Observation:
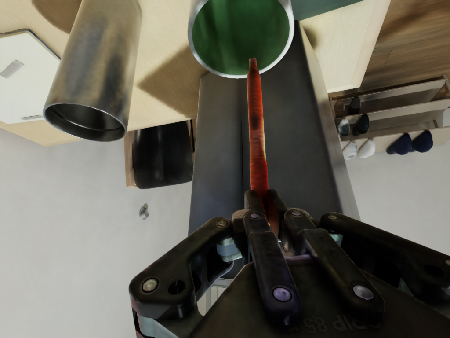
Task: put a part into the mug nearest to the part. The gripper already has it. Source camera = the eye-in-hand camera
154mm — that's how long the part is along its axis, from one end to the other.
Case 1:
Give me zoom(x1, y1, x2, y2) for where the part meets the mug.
zoom(170, 0, 380, 210)
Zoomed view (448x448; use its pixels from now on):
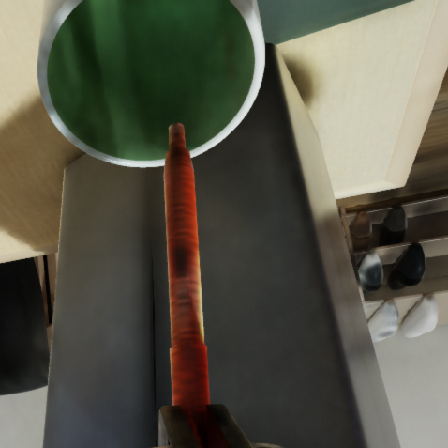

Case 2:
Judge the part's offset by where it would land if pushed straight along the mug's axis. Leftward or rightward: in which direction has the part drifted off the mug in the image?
Rightward

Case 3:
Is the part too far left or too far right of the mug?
right

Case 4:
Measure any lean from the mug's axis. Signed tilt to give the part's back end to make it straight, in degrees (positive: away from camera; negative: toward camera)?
-8°

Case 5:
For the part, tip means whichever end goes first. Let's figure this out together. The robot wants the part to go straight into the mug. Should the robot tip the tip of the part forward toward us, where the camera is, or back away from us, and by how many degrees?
Back away from us, 8 degrees.
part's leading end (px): (176, 127)
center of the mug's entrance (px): (149, 87)
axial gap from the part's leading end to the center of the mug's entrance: 0.003 m
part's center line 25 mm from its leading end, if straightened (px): (179, 176)
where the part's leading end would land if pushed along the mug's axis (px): (175, 121)

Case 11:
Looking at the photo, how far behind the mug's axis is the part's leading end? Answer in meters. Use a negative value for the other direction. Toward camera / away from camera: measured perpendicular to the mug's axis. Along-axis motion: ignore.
0.017

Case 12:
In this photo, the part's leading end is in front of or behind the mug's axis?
behind
